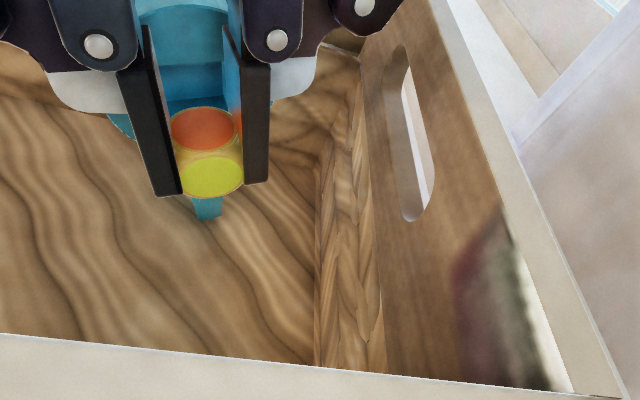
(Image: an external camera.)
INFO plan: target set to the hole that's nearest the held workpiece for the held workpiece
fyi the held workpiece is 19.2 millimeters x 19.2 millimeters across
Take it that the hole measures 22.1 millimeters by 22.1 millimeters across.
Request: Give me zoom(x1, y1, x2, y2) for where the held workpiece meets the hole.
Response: zoom(90, 0, 290, 200)
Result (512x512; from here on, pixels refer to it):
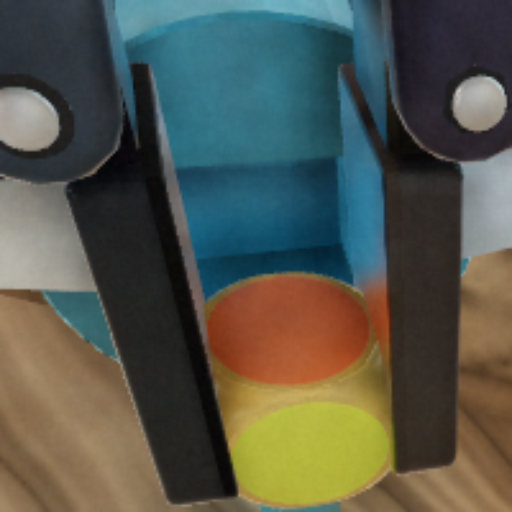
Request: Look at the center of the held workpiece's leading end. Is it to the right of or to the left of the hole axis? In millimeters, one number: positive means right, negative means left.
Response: -2.2
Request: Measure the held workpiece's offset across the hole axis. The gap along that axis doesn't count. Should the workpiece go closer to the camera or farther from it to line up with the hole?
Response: Farther
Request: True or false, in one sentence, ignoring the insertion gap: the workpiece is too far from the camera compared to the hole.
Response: False, it is not too far from the camera.
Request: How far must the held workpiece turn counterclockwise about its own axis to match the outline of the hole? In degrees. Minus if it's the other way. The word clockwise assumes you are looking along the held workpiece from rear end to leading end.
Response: -1
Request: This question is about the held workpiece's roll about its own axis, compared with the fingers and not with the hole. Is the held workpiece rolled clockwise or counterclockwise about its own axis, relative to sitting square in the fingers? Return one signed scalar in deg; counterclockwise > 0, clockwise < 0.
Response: 0
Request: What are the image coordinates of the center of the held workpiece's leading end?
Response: (285, 333)
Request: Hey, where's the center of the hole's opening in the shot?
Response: (273, 237)
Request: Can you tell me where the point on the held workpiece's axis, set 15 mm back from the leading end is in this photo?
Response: (306, 427)
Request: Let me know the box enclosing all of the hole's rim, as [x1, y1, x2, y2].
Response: [167, 155, 359, 314]
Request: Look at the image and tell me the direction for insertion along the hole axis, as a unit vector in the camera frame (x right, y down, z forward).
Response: [-0.38, -0.77, 0.51]
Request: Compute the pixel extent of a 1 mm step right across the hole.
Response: 7.9
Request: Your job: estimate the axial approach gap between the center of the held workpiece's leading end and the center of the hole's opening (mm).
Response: 18.9 mm
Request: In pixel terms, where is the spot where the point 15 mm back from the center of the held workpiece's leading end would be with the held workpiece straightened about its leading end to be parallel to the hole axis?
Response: (314, 425)
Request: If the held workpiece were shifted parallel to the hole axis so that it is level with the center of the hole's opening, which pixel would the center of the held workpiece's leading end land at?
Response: (253, 234)
